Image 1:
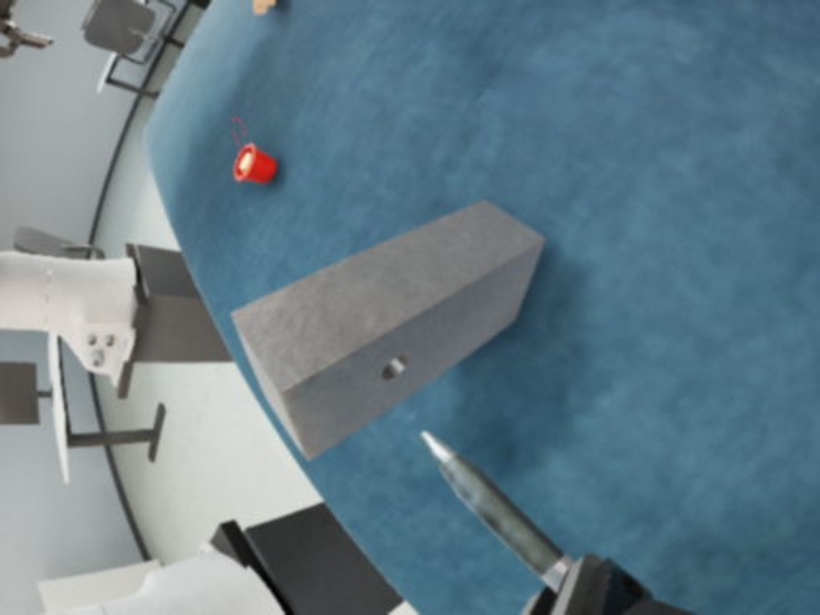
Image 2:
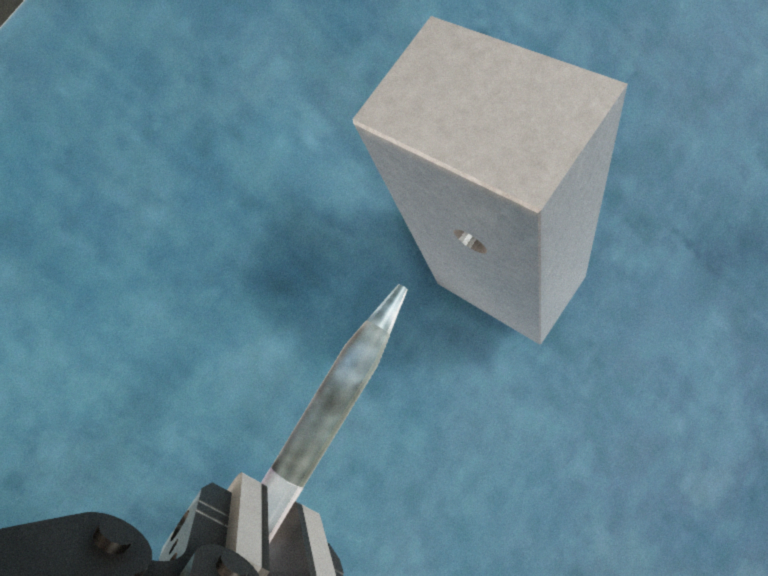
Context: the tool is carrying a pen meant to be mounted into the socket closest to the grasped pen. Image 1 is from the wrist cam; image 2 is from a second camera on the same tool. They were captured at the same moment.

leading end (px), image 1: (423,433)
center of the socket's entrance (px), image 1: (394,368)
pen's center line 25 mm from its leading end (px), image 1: (479,493)
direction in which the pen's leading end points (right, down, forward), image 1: [-0.61, -0.54, 0.57]
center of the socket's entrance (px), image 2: (470,241)
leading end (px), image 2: (402,287)
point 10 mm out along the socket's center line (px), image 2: (449,271)
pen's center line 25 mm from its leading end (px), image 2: (351,370)
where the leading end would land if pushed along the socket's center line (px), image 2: (448,222)
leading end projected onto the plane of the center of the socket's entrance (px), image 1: (380,386)
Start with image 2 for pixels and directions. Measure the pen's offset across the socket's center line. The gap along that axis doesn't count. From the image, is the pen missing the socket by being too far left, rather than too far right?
Yes
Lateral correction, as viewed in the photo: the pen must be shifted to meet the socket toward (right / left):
Right
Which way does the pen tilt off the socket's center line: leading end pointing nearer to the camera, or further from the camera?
further
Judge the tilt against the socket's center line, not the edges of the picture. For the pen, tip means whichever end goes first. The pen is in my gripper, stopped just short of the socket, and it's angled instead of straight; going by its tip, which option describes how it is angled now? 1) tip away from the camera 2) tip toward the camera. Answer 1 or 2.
1
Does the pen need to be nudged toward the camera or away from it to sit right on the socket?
Away from it
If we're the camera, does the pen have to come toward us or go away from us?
away from us
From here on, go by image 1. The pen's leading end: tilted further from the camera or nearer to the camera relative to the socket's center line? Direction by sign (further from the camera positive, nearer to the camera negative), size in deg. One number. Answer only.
6
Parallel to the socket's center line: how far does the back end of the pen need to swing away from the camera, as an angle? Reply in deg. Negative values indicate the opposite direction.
6
